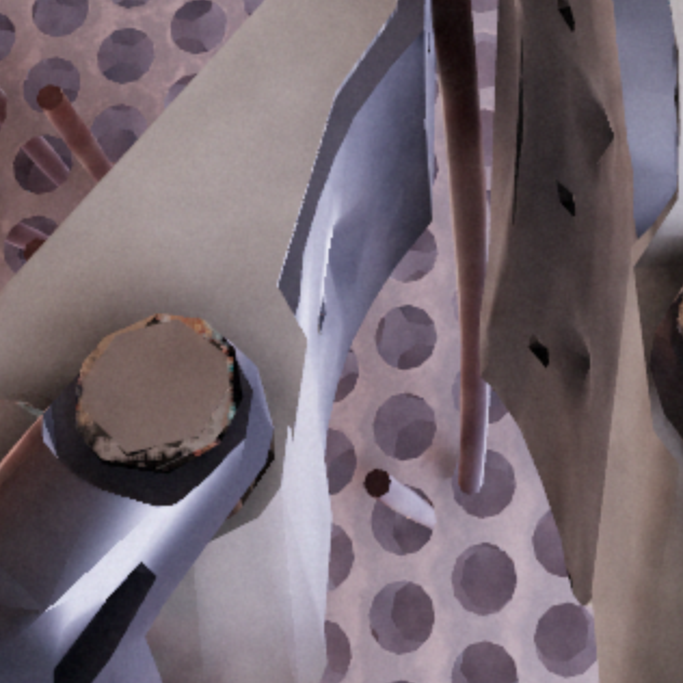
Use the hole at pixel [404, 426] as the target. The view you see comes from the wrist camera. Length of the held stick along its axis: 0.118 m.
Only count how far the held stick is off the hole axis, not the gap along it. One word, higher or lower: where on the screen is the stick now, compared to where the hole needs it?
lower
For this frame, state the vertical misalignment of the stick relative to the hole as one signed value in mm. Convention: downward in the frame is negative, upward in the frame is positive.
-6.8 mm
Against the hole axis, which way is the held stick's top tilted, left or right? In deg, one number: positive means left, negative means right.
0
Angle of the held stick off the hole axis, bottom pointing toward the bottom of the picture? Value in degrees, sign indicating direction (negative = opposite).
16
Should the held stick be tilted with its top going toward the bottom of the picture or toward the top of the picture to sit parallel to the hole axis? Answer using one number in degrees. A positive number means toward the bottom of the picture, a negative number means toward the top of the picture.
16
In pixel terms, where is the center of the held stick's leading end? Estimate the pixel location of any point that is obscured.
(470, 483)
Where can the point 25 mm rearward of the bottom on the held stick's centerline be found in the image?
(466, 406)
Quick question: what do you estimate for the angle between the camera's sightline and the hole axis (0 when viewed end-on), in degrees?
6°
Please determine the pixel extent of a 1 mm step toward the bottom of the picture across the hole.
8.4
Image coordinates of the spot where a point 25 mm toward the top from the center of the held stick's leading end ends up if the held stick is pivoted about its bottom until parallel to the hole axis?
(464, 471)
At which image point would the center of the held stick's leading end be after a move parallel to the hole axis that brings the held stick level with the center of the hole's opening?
(471, 484)
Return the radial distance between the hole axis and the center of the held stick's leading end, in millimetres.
10.9 mm
